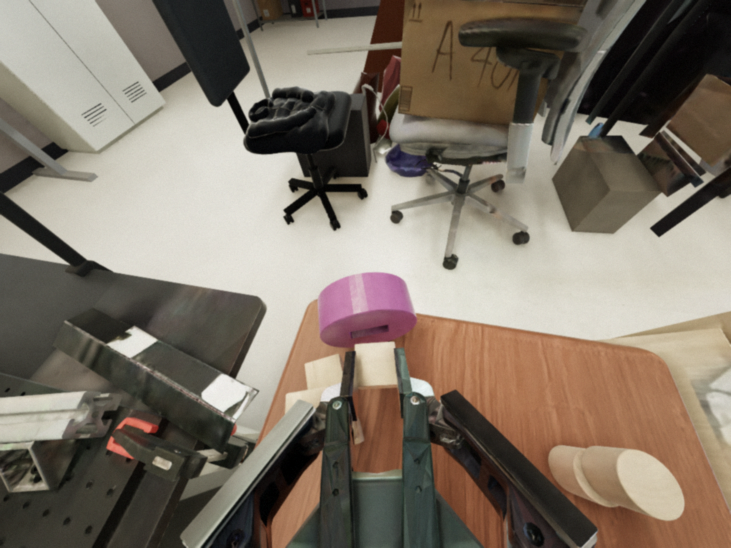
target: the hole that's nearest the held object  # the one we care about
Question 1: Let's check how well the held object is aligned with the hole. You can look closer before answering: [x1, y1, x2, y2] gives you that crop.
[320, 310, 420, 410]
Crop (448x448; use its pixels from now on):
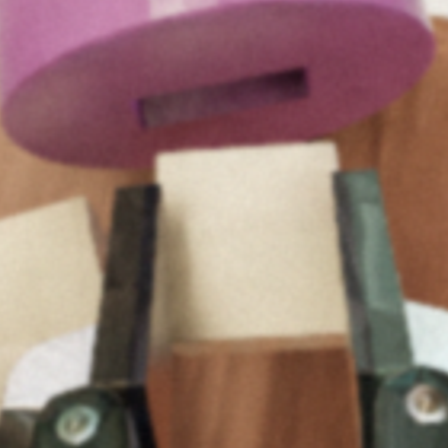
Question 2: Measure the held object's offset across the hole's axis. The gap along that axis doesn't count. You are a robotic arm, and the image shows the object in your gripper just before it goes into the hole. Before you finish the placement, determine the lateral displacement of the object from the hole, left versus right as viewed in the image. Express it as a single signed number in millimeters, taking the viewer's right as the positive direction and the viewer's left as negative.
+2.4 mm
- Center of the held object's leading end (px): [247, 159]
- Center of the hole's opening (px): [222, 98]
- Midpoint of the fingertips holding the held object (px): [250, 222]
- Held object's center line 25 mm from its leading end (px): [257, 316]
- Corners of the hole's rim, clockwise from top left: [128, 100], [308, 65], [309, 97], [141, 129]
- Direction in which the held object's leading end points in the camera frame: [-0.04, -0.83, 0.55]
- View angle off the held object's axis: 73 degrees
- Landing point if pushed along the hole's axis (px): [234, 92]
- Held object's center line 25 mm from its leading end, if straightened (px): [277, 314]
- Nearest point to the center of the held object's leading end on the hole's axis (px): [234, 165]
